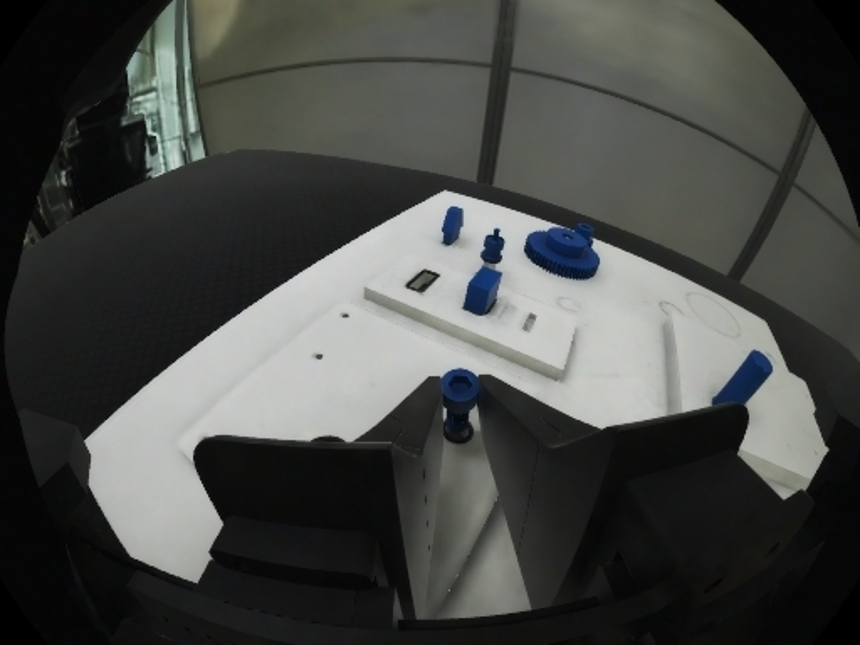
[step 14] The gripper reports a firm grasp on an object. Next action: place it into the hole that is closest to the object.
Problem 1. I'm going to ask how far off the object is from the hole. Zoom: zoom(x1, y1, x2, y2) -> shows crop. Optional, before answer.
zoom(410, 330, 580, 500)
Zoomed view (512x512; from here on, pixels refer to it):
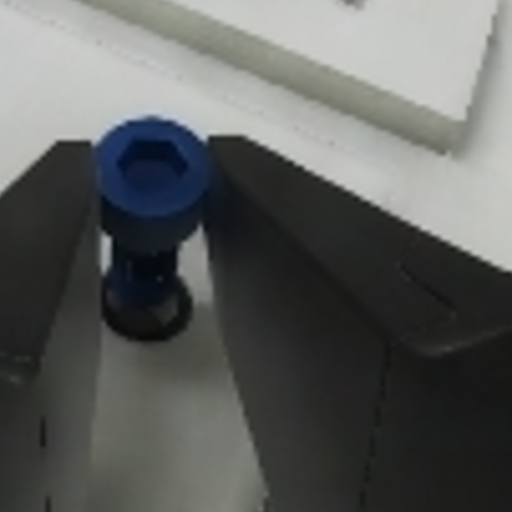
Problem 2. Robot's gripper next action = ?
Swing the object's top 5° to the right and 8° away from the viewer, pivoting on its leading end. Shift the object 0.7 mm to the right and 1.4 mm toward the viewer. Then push it straight in.
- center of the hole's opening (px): x=143, y=299
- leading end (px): x=142, y=283
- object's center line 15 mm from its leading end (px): x=147, y=225
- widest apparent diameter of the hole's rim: 71 px
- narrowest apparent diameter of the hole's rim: 57 px
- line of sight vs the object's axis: 26°
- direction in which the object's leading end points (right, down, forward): [0.03, 0.68, 0.73]
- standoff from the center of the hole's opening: 1.4 mm
